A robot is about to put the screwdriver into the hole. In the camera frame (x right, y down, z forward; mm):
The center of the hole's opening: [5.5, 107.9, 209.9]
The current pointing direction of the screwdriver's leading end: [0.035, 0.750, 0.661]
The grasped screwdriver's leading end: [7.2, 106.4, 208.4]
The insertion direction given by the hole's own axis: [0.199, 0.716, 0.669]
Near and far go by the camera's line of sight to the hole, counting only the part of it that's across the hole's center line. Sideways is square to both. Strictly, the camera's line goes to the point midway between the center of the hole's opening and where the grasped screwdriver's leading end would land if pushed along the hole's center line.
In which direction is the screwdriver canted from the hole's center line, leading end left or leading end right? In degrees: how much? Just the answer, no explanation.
9.3 degrees left

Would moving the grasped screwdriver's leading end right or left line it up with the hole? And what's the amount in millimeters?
1.8 mm left

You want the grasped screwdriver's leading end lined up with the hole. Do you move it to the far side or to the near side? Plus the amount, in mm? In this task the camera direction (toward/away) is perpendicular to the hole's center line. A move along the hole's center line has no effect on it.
0.9 mm to the far side
